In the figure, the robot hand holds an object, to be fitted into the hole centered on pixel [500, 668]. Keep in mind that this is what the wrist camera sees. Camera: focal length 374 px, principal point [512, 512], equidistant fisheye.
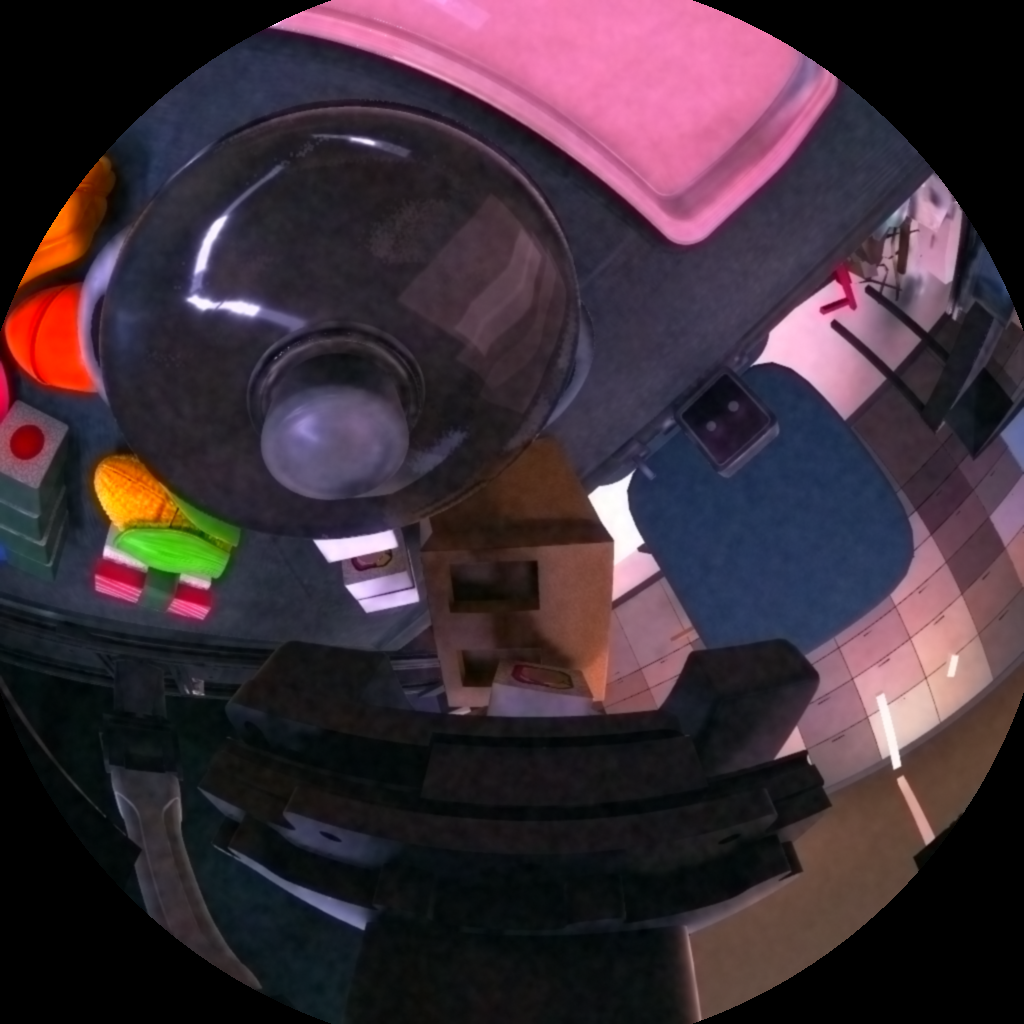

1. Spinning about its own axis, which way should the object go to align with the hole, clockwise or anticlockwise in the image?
It should go anticlockwise.

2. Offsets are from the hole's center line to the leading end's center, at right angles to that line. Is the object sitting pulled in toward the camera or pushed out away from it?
Pushed out away from the camera, 3.2 mm.

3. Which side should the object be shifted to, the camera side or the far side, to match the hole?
The camera side, 3.2 mm.

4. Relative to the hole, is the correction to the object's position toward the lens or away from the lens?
Toward the lens

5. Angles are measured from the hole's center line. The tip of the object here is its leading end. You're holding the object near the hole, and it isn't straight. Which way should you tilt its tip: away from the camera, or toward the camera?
toward

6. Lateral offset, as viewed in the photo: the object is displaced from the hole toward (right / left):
Right

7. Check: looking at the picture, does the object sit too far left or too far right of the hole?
Too far right

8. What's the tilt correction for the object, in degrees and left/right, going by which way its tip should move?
2° left

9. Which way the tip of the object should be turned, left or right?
It should be turned to the left.

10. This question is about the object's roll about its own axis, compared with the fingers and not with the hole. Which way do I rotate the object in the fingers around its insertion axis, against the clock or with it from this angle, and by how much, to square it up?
Against the clock, 10°

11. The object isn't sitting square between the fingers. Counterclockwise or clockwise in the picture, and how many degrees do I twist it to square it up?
Counterclockwise, 10°
